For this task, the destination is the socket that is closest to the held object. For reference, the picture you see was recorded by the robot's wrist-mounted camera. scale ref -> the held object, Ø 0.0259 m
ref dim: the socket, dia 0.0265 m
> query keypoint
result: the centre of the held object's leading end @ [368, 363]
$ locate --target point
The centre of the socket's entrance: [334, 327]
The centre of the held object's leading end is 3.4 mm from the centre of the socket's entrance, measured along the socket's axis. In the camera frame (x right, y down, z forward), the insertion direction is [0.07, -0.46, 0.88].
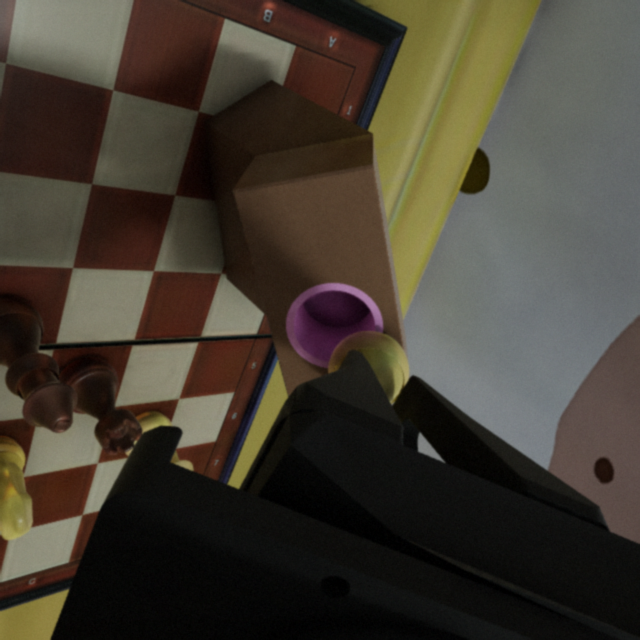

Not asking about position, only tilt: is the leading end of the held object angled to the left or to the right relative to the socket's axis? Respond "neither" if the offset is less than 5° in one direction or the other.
neither
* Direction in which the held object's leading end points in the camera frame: [0.09, -0.44, 0.89]
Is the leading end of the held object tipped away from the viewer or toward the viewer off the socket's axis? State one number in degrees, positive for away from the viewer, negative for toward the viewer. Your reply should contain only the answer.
+1.7
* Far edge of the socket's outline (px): [332, 362]
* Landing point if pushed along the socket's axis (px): [368, 358]
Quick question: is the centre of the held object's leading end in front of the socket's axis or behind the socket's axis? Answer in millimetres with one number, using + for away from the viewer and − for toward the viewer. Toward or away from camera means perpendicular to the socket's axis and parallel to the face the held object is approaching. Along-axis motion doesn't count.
+10.8
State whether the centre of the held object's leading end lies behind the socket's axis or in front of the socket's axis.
Behind
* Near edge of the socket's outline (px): [335, 290]
